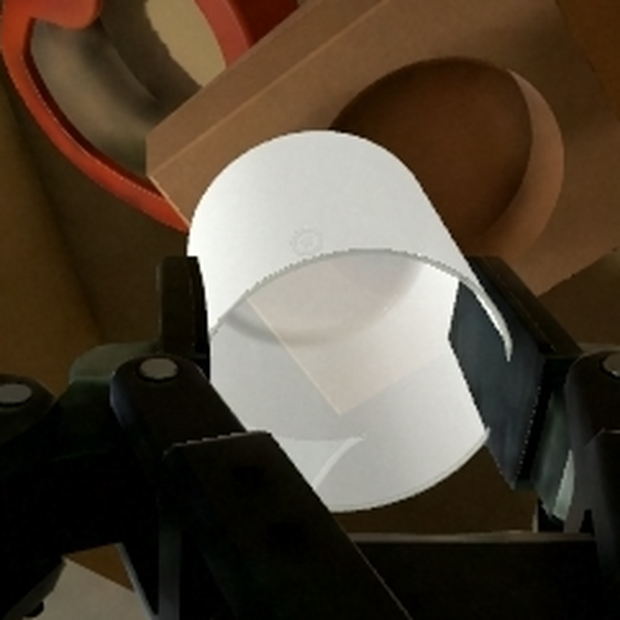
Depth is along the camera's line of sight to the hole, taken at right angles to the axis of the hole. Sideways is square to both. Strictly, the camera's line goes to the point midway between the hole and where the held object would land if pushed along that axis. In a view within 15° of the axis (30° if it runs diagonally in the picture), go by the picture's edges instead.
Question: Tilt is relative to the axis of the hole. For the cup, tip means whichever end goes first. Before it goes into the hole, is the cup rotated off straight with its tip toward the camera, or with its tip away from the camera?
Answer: It's rotated with its tip toward the camera.

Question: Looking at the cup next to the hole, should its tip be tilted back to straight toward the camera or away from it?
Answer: Its tip should be tilted back away from the camera.

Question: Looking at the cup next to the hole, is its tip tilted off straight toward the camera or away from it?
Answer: Its tip is tilted off toward the camera.

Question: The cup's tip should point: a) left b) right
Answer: a

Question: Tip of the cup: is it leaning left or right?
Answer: Right.

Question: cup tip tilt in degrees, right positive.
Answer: 3

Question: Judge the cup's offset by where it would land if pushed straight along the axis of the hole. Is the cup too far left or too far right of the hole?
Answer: left
